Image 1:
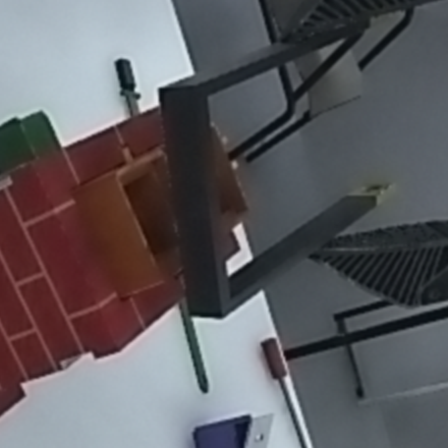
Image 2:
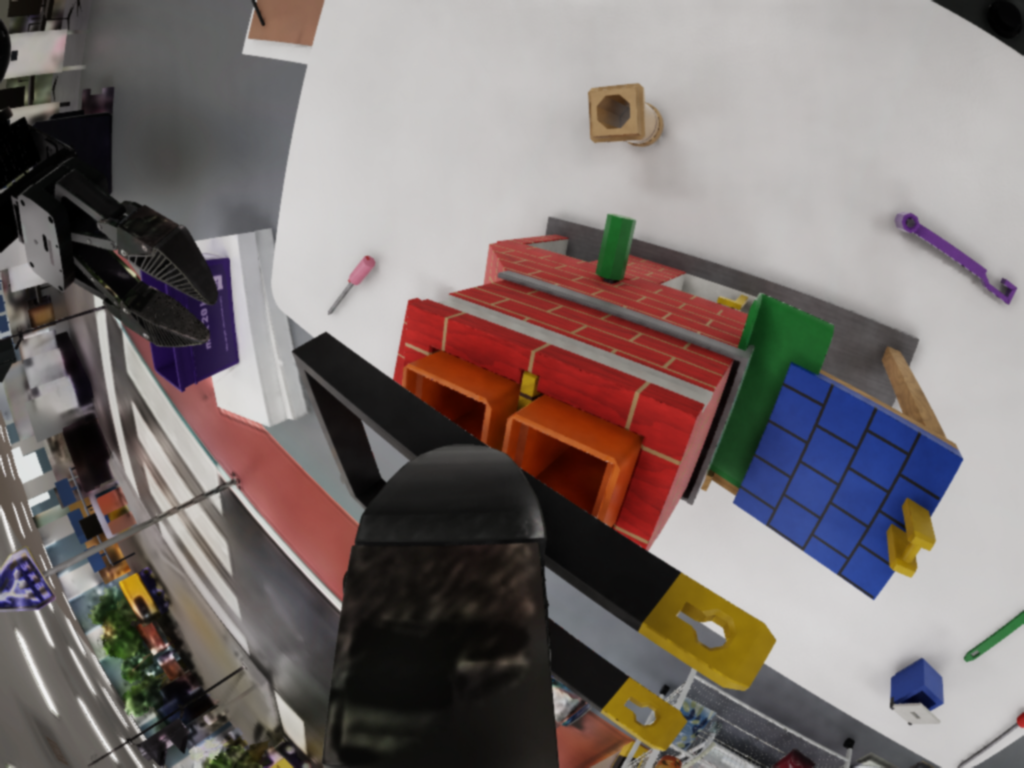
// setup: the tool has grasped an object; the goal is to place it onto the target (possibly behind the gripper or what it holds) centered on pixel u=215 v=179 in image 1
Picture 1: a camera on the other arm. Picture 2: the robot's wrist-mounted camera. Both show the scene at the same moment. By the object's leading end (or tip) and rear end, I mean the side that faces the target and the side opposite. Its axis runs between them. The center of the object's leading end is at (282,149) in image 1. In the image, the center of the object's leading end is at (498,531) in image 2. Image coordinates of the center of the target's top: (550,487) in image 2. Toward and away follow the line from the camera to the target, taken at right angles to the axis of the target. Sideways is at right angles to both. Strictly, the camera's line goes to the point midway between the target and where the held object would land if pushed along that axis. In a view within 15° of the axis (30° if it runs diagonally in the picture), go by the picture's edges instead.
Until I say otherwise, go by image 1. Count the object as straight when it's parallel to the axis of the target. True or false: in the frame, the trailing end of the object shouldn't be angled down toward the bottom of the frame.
True

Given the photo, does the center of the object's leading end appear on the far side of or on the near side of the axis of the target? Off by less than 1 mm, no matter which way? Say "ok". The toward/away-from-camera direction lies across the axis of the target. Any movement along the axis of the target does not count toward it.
ok
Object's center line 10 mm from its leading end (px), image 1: (306,148)
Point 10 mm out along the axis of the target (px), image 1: (237,170)
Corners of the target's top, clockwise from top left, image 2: (507,409), (623,461), (590,560), (491,506)
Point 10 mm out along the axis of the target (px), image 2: (535,501)
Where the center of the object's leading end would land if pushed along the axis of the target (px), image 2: (549,485)
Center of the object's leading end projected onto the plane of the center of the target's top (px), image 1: (214,178)
